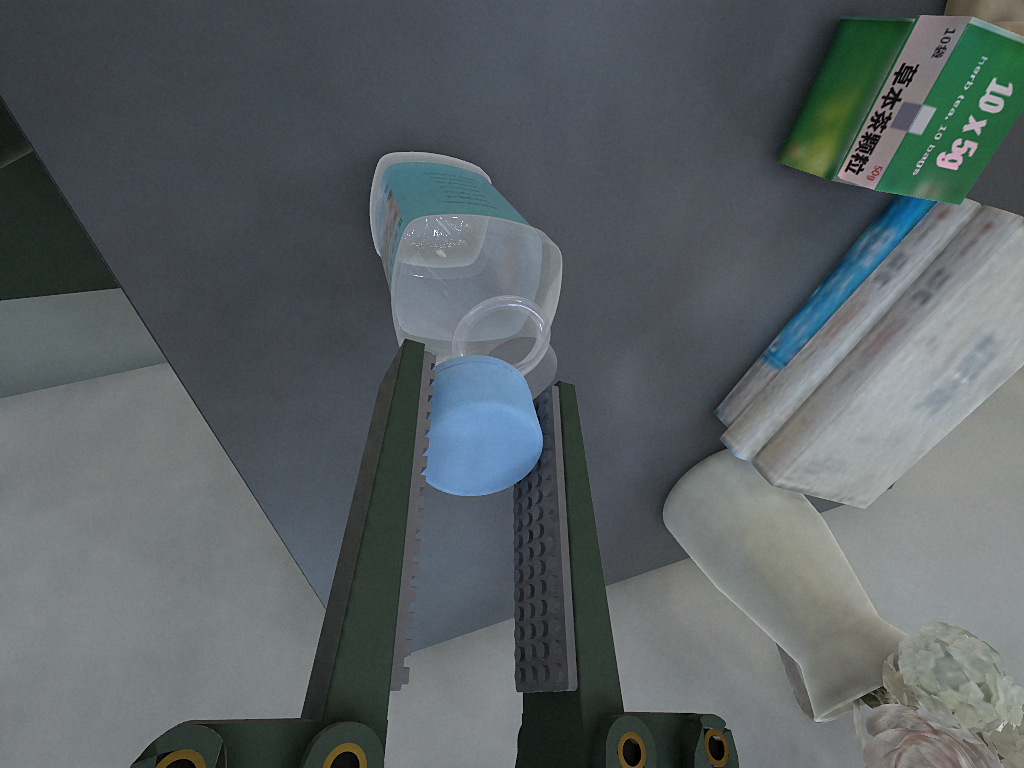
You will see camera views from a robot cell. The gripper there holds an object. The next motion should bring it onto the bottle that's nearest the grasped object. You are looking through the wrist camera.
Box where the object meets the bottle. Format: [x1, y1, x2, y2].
[250, 160, 630, 540]
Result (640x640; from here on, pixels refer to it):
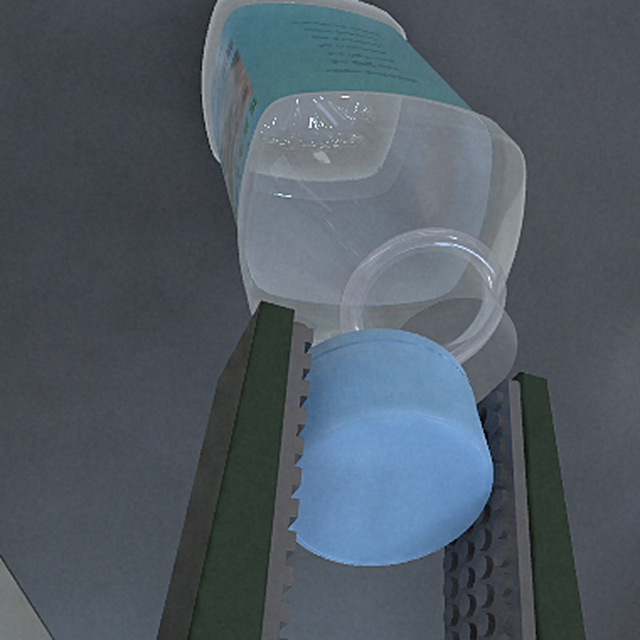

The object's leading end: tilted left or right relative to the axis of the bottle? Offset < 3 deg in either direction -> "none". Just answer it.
right

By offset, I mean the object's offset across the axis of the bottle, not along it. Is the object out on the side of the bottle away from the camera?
No
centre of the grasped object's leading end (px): (371, 410)
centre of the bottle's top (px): (425, 308)
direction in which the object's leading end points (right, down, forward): [-0.17, -0.61, 0.77]
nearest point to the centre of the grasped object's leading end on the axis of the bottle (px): (483, 414)
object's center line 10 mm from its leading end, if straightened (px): (387, 451)
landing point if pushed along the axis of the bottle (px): (329, 300)
